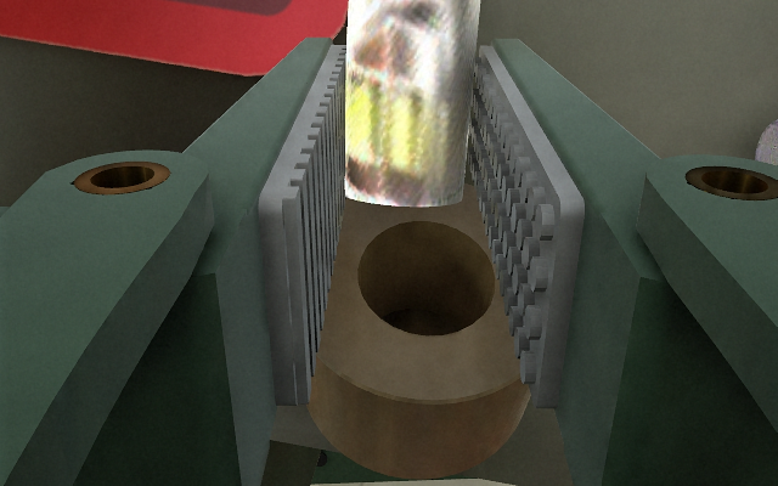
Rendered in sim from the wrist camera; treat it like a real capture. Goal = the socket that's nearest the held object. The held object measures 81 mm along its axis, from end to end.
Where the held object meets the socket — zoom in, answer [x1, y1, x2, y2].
[160, 0, 620, 460]
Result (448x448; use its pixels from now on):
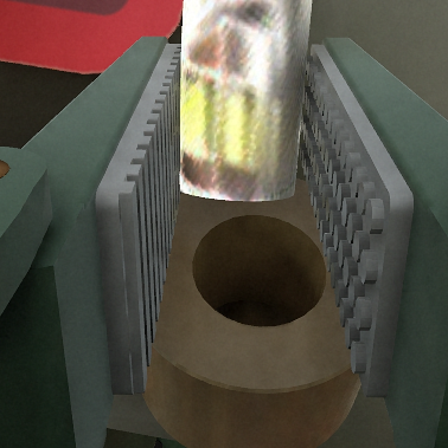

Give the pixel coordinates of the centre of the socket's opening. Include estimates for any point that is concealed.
[258, 267]

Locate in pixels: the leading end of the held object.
[234, 190]

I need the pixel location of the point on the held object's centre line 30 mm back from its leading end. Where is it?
[245, 6]

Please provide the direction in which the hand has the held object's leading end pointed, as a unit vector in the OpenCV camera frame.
[-0.06, 0.97, 0.23]

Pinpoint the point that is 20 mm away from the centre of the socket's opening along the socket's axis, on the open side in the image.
[266, 199]

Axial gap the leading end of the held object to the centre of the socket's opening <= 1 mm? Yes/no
no

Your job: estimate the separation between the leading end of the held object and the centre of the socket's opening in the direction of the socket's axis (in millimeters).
22 mm

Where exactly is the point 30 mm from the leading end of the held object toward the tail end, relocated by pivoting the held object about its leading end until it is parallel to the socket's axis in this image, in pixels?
[243, 41]

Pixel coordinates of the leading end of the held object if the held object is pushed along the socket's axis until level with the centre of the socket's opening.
[229, 267]

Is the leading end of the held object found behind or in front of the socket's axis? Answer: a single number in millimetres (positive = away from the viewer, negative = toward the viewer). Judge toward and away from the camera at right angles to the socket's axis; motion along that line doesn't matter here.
-1

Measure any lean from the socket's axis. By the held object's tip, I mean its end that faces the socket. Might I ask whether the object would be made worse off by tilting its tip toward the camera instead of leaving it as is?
Yes

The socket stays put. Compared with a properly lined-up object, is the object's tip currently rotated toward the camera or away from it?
The tip is rotated 38° toward the camera.

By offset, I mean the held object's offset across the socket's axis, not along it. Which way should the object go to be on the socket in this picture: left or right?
right

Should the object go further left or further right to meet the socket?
right
